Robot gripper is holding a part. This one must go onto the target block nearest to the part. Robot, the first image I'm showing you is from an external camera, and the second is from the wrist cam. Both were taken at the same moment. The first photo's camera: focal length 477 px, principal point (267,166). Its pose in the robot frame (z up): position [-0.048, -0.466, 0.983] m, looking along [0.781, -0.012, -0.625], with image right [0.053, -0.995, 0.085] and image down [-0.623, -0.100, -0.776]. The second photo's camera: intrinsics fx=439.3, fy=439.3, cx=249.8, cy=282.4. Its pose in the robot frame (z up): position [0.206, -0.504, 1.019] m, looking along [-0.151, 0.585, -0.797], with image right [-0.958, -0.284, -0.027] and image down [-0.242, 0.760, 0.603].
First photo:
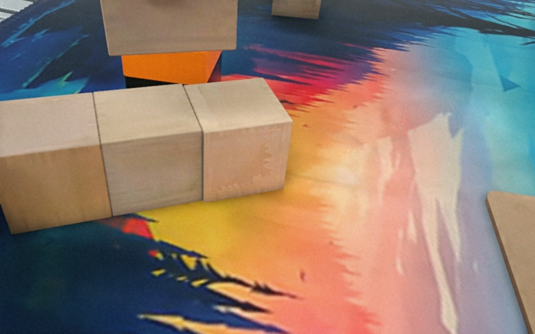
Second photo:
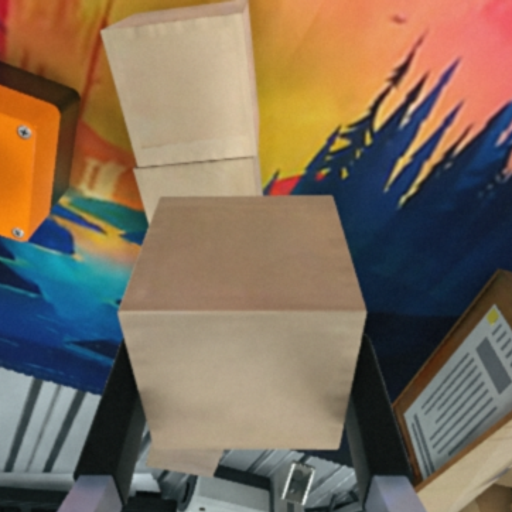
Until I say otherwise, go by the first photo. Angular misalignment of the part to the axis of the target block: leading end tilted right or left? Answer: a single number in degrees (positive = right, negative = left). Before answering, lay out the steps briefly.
Leading end at (168,27)
10 mm back along its center line: (167,7)
If it were straight, that would be at (168,7)
The difference has a component of 0.5 px left
At about 2.05 px/mm, that's 0.5 / 2.05 = 0.2 mm
Its back end leans asin(0.2 / 10) = 1° that way, so its leading end points right
=> 1
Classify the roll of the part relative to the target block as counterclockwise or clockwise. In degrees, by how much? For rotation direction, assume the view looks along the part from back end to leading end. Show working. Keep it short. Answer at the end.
Across its leading end, its midline runs from (109,29) to (225,24)
Matched to the target block, that would run from (109,31) to (224,22)
So it's rolled about 6° clockwise
=> Clockwise, 6°
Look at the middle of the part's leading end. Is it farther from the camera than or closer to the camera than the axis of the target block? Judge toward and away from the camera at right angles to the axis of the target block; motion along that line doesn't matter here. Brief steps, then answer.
The first photo: leading end at (168,27), target block at (145,110)
The second photo: leading end at (247,265), target block at (202,217)
Let g be the gap along the axis, d the offset away from the first photo's camera, and s the offset to the right in the first photo
s ≈ 16.0 mm
In the first photo it looks 41.4 mm out along the axis: 0.85 g + 0.53 d - 0.02 s = 41.4
In the second photo it looks 20.4 mm across the axis (right is positive): -0.97 d - 0.24 s = 20.4
Solving: g = 64.7 mm, d = -25.0 mm
=> Closer
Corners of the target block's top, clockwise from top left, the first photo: (92,91), (182,82), (202,130), (100,143)
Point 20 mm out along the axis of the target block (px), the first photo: (142,81)
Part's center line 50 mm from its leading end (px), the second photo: (244,367)
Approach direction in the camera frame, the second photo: [0.03, -0.60, 0.80]
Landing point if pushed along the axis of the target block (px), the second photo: (251,190)
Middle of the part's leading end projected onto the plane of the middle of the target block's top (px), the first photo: (173,131)
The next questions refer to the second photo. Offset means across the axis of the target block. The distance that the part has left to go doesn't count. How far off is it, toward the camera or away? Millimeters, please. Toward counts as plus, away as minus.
+19.4 mm
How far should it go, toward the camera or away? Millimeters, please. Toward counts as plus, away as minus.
-19.4 mm
